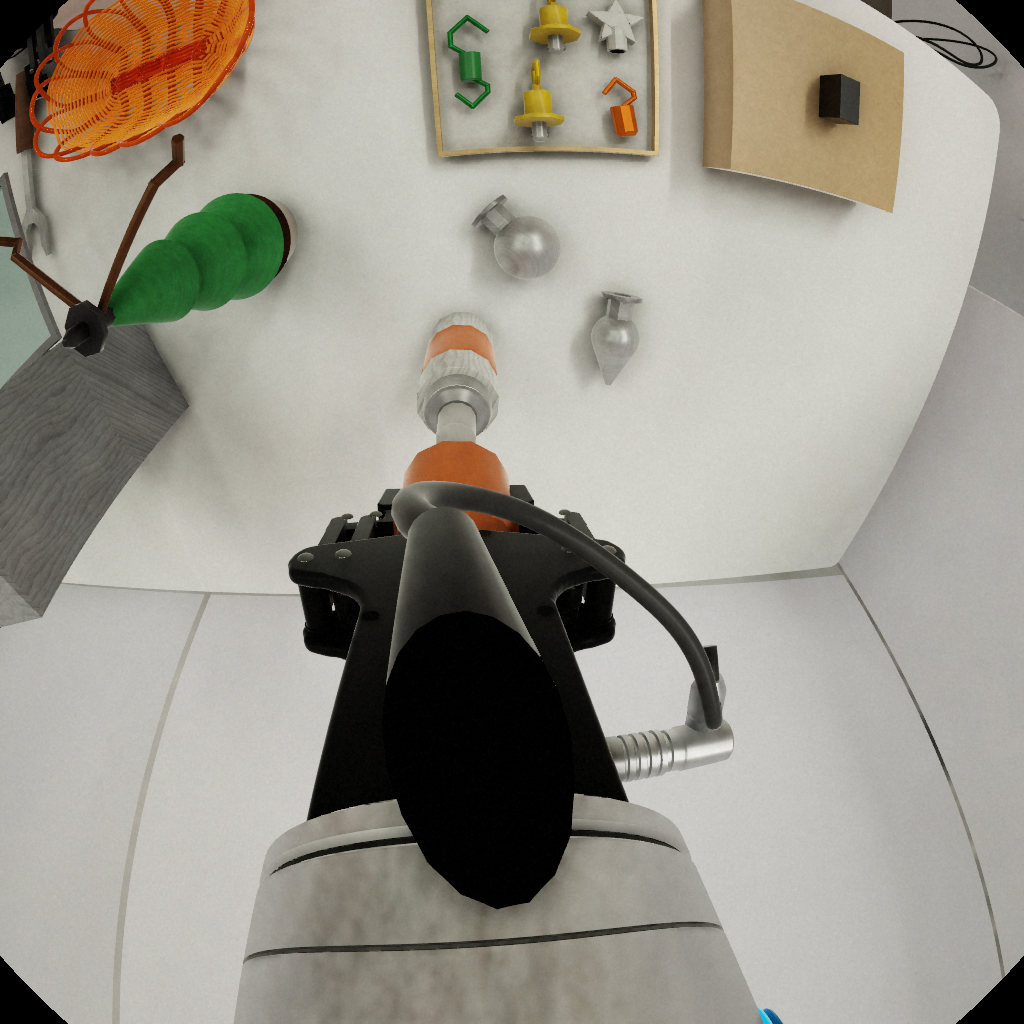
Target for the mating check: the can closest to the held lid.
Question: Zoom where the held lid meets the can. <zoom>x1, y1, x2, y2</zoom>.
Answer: <zoom>390, 380, 550, 540</zoom>
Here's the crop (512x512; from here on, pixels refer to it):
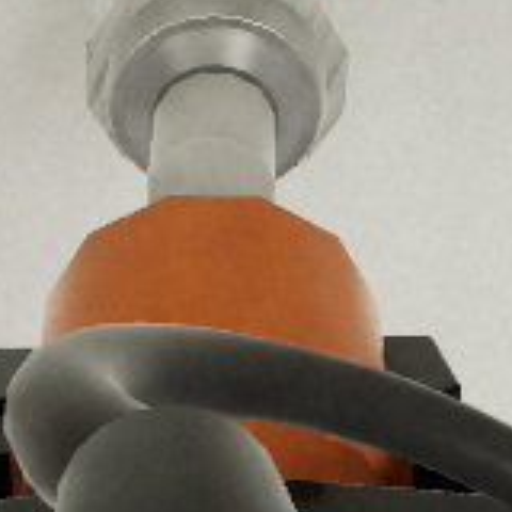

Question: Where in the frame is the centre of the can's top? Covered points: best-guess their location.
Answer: [211, 193]

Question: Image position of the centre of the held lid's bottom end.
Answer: [211, 331]

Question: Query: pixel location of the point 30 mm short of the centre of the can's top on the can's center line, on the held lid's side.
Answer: [205, 322]

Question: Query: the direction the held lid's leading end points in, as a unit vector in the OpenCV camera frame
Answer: [-0.10, -0.66, 0.74]

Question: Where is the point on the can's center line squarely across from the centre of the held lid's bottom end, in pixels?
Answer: [206, 306]

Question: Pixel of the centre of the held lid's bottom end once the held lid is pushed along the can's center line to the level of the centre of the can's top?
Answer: [215, 217]

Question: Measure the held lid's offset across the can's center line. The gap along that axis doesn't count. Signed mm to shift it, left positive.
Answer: 0.7 mm

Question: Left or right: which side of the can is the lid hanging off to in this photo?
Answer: right

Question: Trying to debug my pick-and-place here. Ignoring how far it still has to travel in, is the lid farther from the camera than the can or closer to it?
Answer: Farther

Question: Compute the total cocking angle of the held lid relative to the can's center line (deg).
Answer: 1 deg
